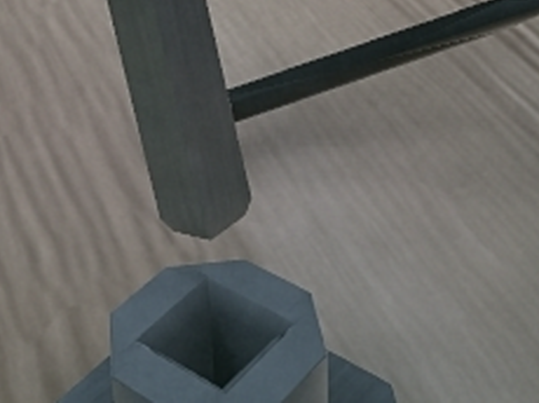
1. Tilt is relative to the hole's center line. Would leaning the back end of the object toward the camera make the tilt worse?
No

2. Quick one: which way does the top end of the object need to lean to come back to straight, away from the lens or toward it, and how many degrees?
Toward the lens, 13°

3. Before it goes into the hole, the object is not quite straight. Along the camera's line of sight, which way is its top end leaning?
Away from the camera

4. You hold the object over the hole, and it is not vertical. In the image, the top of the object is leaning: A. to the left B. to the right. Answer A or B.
A
